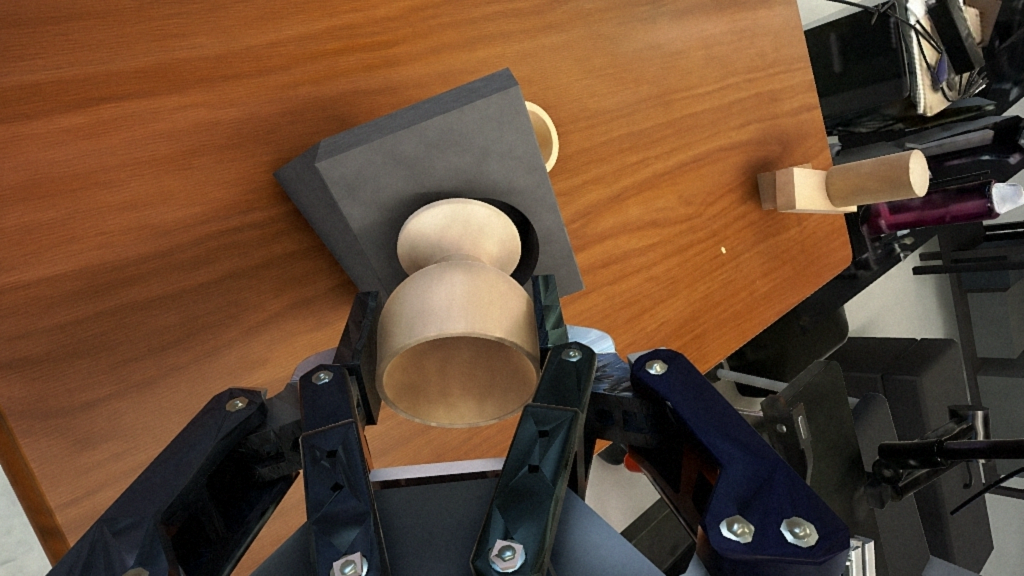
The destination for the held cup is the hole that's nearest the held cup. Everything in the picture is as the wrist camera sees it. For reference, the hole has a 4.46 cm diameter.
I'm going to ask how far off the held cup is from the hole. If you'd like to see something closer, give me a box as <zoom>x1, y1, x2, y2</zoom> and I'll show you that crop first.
<zoom>280, 110, 670, 500</zoom>
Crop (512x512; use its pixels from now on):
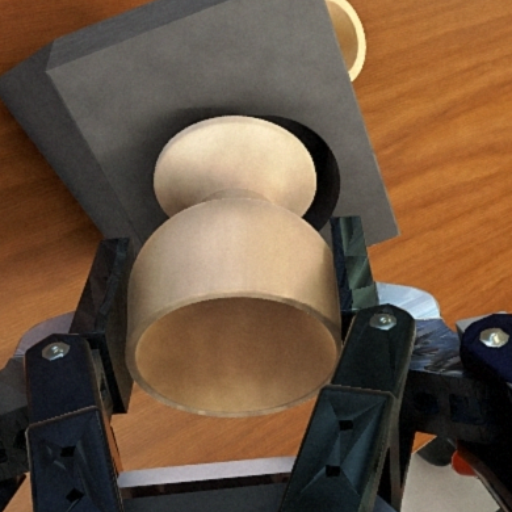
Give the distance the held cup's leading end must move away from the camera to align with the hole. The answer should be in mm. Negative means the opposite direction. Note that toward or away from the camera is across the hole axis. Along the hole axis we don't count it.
9.5
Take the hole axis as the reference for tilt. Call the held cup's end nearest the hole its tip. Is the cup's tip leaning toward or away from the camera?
It's leaning toward the camera.
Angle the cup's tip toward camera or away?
away
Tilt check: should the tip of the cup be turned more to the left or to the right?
left
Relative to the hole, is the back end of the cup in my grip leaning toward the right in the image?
No
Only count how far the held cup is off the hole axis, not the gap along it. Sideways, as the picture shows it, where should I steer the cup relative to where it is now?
Further right
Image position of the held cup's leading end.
(235, 176)
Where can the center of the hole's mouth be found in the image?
(259, 190)
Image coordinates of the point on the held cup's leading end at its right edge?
(314, 166)
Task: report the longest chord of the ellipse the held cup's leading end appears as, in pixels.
159 px
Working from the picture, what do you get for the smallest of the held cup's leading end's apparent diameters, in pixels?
117 px
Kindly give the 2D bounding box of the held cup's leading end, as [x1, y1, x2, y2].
[155, 113, 314, 230]
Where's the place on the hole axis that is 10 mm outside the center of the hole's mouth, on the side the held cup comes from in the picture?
(264, 209)
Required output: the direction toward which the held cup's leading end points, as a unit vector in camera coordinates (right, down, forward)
[-0.07, -0.73, 0.68]
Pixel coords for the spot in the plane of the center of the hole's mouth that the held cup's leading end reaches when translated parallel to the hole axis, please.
(233, 164)
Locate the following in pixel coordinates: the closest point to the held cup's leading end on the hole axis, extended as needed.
(262, 202)
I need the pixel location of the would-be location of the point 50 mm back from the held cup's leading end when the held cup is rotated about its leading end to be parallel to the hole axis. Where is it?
(257, 290)
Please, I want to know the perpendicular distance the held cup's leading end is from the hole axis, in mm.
11.0 mm
